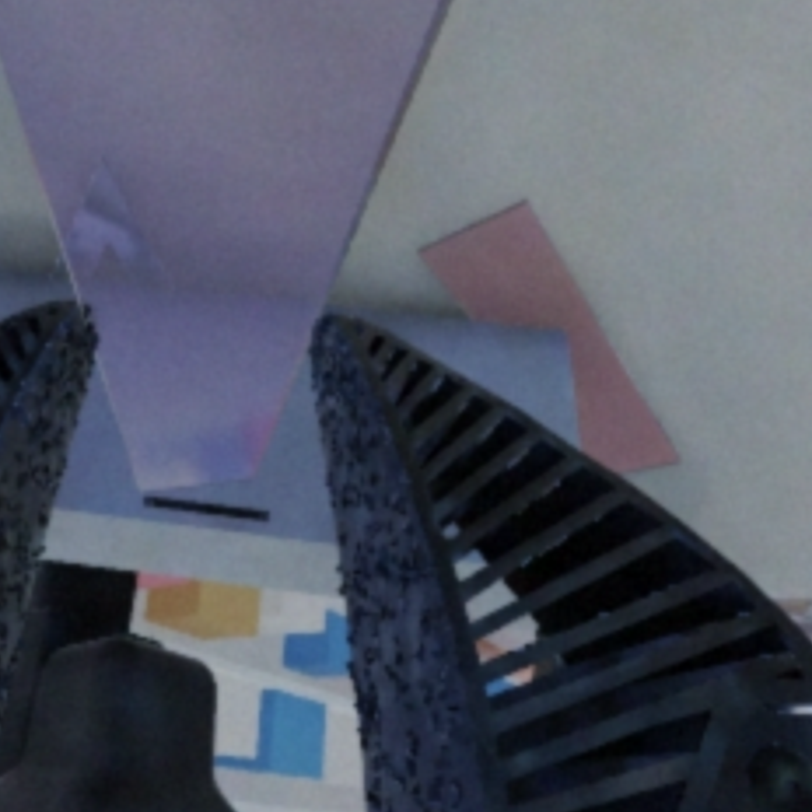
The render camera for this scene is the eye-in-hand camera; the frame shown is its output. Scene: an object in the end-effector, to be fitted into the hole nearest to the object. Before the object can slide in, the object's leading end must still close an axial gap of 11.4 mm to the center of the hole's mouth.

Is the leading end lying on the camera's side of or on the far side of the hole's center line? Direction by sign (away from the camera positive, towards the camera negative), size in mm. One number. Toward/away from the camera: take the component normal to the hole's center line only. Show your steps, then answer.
Leading end at [196, 485], hole at [205, 508]
Gap along the axis ≈ 11.4 mm
Pushed straight in, it lands at [195, 502]
Its miss has a component of 5.3 px away from the camera
Scale that way ≈ 3.46 px/mm
Offset = 5.3 / 3.46 = 1.5 mm
Answer: 1.5
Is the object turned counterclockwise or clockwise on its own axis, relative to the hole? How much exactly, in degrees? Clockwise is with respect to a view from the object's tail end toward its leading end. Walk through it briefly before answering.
Across its leading end, its midline runs from [140, 491] to [251, 478]
Matched to the hole, that would run from [141, 477] to [251, 492]
So it's rolled about 15° counterclockwise
Answer: counterclockwise, 15°
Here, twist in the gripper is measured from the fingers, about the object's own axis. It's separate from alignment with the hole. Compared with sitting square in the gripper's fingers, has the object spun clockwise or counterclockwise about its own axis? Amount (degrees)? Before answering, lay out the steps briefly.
Across its leading end, its midline runs from [140, 491] to [251, 478]
Square in the fingers, that would run from [140, 481] to [251, 488]
So it's rolled about 11° counterclockwise
Answer: counterclockwise, 11°
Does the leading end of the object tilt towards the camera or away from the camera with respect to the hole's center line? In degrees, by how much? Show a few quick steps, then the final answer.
Leading end at [196, 485]
50 mm back along its center line: [199, 423]
If it were straight, that would be at [202, 373]
The difference has a component of 47.3 px towards the camera
At about 4.75 px/mm, that's 47.3 / 4.75 = 10.0 mm
Its tail end leans asin(10.0 / 50) = 12° that way, so its leading end points away from the camera
Answer: away, 12°
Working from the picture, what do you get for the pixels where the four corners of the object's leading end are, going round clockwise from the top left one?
[140, 488], [250, 475], [251, 481], [141, 494]
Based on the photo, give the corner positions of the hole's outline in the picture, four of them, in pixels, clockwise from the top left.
[152, 497], [260, 510], [259, 519], [151, 506]
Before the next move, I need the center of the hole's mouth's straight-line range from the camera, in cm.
18.0 cm
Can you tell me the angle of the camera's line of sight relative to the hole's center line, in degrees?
22°
